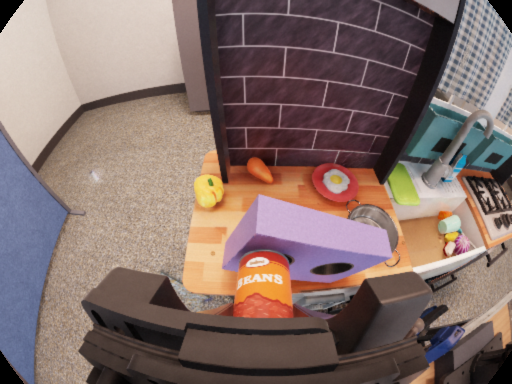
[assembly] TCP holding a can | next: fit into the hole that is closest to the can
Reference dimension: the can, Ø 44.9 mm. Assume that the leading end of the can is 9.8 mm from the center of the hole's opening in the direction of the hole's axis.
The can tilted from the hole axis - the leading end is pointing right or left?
left

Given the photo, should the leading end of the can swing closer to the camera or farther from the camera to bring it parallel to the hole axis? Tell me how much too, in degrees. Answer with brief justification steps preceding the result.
If it were straight, the can would be seen about 73° from end-on
It's seen about 51° from end-on
Its rear end leans 73 - 51 = 22° closer to the camera, so its leading end points farther from the camera
So: closer, 22°

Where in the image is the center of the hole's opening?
x=268, y=260

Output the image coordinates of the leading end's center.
x=264, y=265

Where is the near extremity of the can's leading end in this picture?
x=264, y=248

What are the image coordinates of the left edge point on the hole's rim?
x=244, y=259

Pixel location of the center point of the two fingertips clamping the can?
x=262, y=308

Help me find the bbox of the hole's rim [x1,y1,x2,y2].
[244, 252, 292, 267]

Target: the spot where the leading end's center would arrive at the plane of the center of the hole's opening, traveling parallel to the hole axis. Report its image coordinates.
x=264, y=255
